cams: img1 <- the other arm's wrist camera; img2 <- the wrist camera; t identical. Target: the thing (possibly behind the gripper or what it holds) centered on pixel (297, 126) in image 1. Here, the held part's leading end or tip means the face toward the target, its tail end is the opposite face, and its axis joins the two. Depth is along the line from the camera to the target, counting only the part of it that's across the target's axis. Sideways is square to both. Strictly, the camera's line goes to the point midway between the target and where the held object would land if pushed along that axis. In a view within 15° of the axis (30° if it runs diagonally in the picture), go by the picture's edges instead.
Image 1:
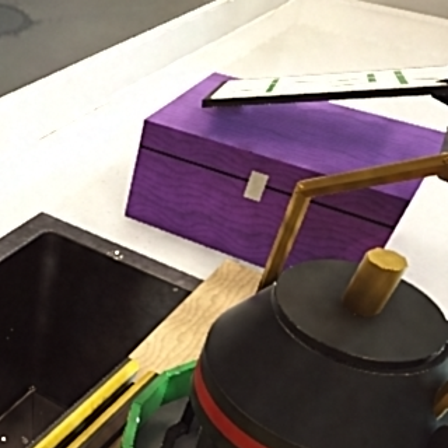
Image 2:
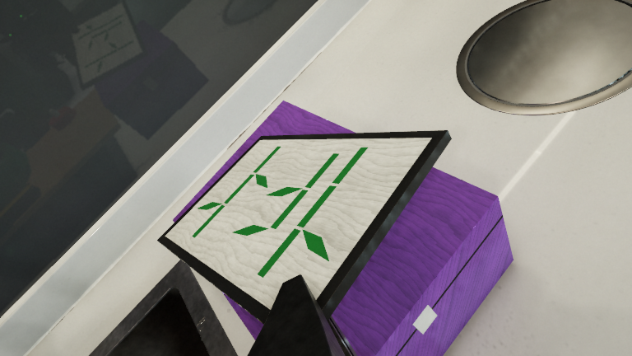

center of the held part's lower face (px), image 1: [332, 90]
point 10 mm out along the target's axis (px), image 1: [302, 114]
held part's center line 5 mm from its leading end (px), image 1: [333, 83]
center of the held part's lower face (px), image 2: [276, 203]
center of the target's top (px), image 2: [294, 210]
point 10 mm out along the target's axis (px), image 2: [287, 204]
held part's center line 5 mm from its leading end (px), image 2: [272, 198]
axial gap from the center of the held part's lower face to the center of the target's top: 34.4 mm
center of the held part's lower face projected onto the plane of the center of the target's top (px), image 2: [302, 227]
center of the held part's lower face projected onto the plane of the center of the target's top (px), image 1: [314, 133]
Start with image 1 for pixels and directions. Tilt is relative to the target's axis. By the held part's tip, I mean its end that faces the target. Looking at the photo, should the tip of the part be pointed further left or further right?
It should be pointed further left.
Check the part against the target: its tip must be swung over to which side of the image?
Left
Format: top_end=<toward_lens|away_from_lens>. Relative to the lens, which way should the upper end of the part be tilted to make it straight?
top_end=toward_lens
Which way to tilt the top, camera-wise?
Toward the camera.
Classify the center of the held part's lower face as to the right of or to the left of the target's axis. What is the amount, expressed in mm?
right, 15.6 mm
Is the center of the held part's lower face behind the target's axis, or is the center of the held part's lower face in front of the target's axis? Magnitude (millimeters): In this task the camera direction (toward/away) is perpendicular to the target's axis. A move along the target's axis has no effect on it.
in front, 8.0 mm
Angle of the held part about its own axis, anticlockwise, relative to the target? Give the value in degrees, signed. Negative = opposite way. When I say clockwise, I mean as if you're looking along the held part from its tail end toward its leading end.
12
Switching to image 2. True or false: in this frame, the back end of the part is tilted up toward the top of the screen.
True
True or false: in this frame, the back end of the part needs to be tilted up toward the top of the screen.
False
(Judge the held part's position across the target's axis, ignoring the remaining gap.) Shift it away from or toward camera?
Away
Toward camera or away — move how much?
17.0 mm away from the camera.
